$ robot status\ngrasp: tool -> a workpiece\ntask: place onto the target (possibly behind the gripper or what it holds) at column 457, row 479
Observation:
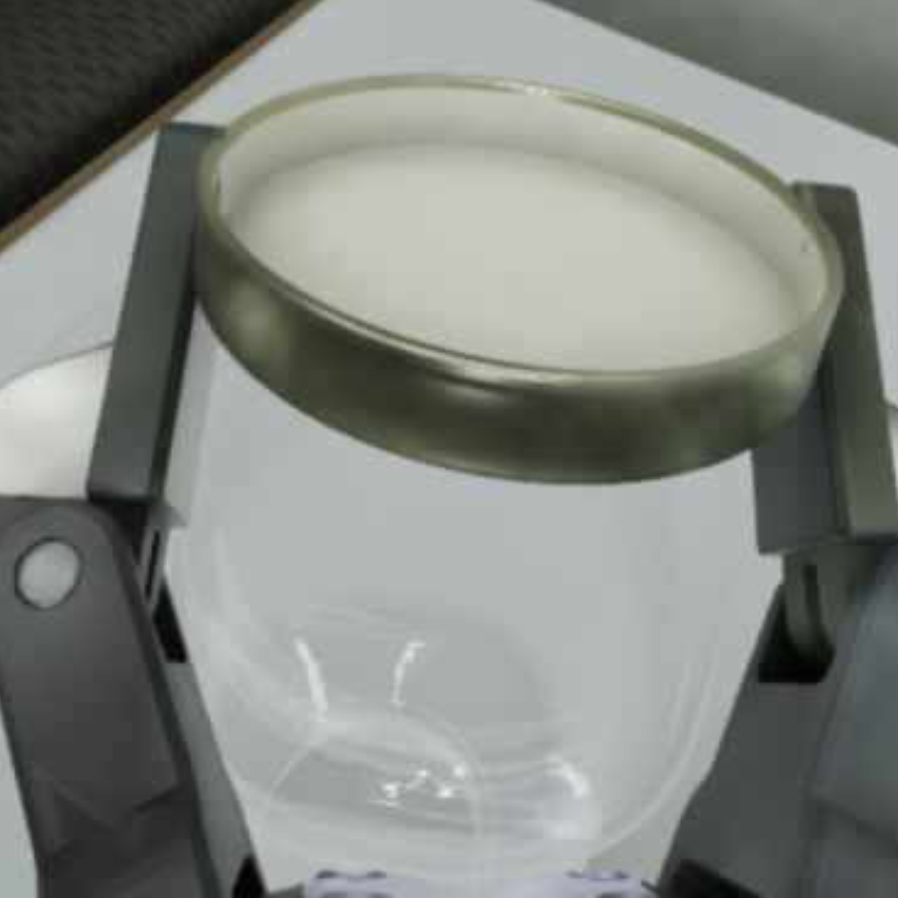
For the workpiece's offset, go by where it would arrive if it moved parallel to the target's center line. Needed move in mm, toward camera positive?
-4 mm
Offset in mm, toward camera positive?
4 mm
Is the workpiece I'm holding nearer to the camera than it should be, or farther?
It's nearer than it should be.
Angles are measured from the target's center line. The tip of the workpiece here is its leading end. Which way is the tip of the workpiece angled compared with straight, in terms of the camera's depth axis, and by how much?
Toward the camera, 18°
